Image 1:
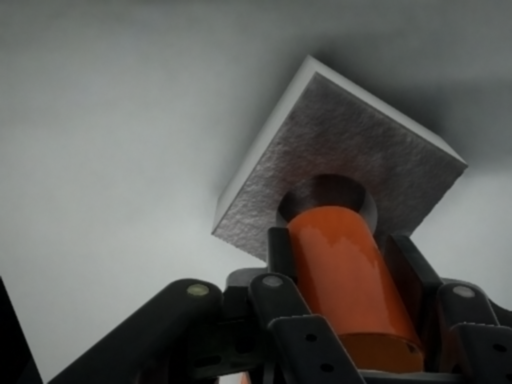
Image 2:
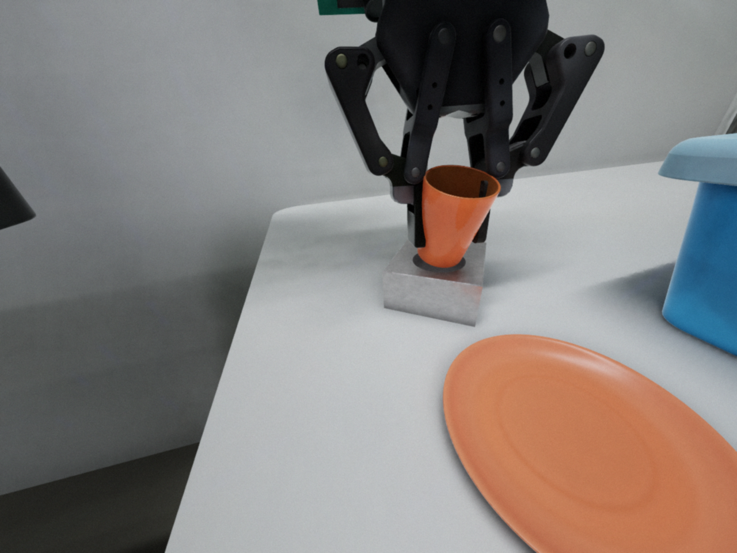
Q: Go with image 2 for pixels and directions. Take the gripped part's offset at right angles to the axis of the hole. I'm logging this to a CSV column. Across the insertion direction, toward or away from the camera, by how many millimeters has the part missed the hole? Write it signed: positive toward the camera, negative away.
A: 2.9
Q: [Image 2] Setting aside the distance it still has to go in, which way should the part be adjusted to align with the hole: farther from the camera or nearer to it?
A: Farther
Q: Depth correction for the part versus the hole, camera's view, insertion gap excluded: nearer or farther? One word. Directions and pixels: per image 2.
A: farther
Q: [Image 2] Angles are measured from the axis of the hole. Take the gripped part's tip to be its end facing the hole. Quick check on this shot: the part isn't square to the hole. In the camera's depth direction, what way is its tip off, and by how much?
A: Away from the camera, 14°
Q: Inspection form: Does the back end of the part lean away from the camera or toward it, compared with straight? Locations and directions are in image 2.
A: The back end leans 14° toward the camera.
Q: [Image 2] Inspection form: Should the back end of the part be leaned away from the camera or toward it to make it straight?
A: The back end should be leaned 14° away from the camera.
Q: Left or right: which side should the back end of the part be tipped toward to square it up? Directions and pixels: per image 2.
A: Left
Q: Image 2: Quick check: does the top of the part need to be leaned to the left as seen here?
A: Yes.
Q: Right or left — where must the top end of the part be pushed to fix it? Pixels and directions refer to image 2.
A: It must be pushed to the left.
